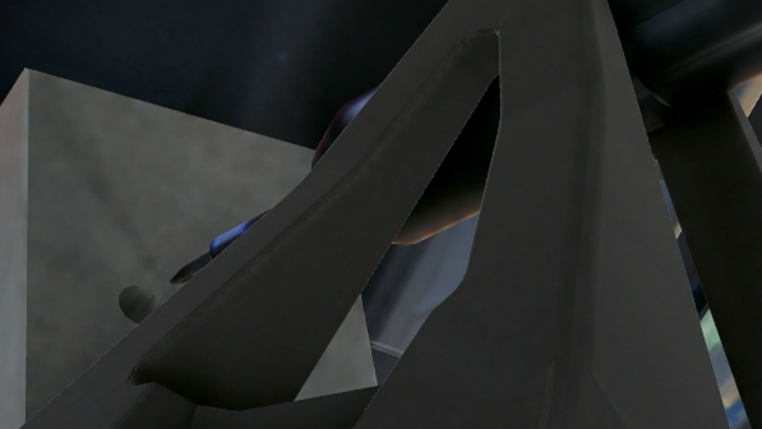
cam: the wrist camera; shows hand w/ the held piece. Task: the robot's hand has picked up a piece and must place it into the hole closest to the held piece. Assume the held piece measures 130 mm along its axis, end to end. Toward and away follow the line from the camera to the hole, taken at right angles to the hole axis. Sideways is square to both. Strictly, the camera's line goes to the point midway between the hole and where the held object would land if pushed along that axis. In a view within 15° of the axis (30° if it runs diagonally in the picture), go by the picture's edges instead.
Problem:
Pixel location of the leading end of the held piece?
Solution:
(172,282)
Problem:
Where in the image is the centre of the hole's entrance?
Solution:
(139,305)
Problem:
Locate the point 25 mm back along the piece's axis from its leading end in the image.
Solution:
(305,212)
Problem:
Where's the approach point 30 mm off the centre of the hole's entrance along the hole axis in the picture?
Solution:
(252,172)
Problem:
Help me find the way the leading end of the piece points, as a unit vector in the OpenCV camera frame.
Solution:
[-0.76, 0.42, 0.49]
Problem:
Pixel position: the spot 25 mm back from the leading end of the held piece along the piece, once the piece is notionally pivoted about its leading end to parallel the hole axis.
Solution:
(265,174)
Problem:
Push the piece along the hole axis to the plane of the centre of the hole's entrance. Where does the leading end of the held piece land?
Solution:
(167,288)
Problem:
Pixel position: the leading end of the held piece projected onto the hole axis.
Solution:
(144,298)
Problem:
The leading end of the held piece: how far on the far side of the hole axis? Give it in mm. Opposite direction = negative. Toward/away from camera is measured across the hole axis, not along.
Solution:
5
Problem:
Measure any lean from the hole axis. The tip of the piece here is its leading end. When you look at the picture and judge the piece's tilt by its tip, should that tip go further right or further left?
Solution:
The tip should go further right.
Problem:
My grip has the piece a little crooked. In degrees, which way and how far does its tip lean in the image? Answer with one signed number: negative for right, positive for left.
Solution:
16°
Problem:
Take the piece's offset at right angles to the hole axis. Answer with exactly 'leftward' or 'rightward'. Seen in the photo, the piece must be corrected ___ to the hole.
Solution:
leftward
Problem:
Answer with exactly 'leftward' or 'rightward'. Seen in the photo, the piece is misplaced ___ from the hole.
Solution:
rightward
